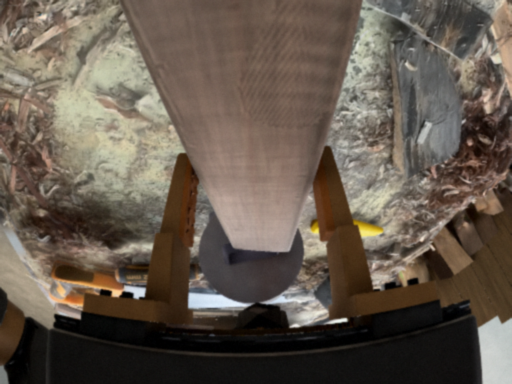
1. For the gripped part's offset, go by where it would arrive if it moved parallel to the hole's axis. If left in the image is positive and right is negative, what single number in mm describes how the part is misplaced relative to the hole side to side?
-10.7 mm
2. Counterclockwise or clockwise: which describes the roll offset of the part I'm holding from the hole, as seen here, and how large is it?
Clockwise, 16°.
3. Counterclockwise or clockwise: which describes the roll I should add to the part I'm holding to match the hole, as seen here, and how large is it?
Counterclockwise, 16°.
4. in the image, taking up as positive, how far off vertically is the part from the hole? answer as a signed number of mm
+3.5 mm
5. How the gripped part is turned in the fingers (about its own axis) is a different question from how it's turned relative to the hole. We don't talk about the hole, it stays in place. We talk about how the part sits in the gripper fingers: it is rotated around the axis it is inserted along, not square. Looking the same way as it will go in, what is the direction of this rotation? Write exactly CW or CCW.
CW
